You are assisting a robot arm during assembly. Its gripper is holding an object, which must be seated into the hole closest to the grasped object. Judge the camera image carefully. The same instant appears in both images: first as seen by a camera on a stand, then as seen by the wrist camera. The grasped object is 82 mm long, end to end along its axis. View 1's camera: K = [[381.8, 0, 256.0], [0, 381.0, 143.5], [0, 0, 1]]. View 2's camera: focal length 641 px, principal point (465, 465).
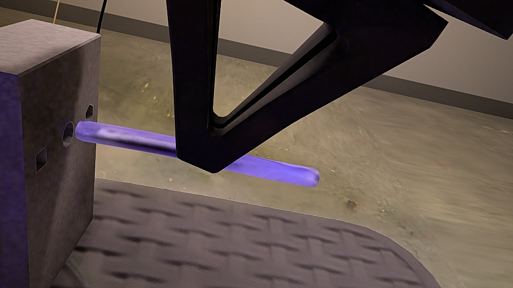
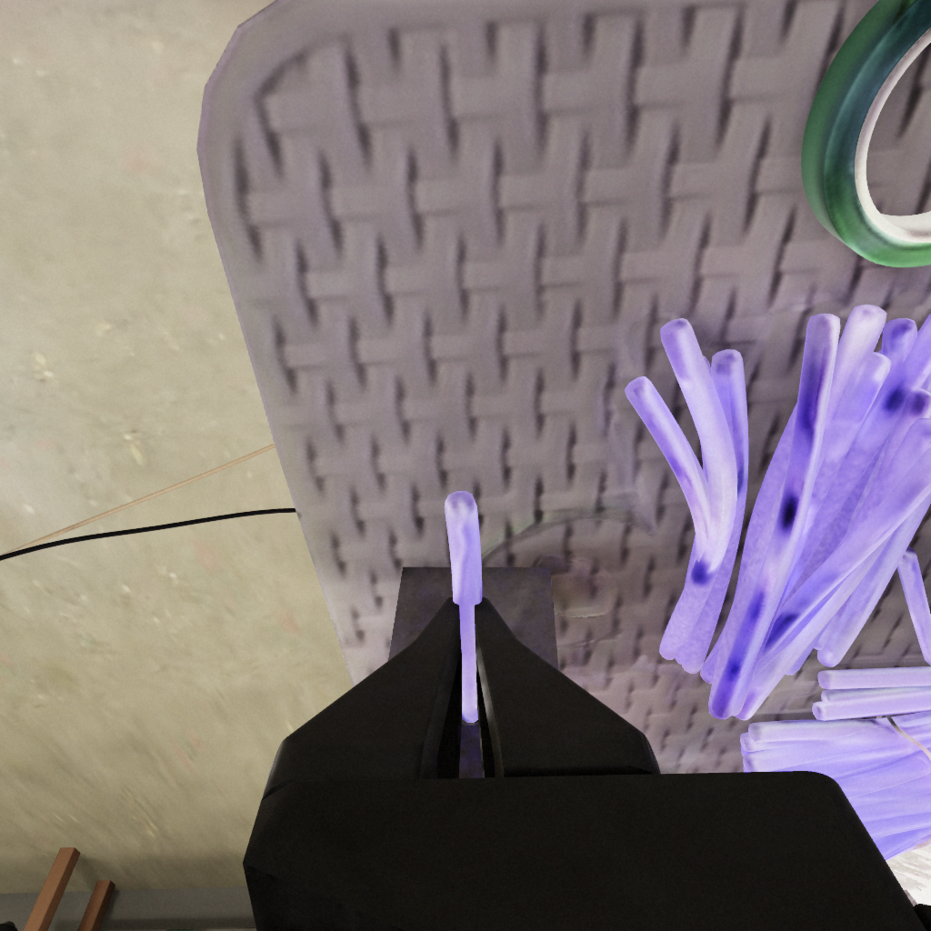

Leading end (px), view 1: (76, 129)
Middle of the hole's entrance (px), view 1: (68, 134)
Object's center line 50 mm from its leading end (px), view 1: (227, 160)
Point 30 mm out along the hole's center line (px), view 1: (159, 151)
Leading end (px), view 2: (470, 714)
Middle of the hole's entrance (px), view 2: (469, 711)
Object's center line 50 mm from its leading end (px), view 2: (465, 599)
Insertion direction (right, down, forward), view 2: [0.04, 0.78, 0.62]
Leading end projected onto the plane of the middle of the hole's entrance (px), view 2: (471, 719)
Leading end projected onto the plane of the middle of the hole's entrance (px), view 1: (67, 127)

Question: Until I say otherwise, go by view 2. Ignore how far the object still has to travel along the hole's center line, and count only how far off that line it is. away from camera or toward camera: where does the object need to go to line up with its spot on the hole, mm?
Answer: away from camera, 2.7 mm

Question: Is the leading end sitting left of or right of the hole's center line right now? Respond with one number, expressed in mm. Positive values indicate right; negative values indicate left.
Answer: +0.2

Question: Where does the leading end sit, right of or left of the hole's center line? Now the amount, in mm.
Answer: Right, 0.2 mm

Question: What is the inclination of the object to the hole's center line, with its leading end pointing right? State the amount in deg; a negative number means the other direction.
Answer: -1

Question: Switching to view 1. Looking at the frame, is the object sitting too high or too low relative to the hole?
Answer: Too high

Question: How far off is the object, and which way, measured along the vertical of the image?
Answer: 2.1 mm toward the top
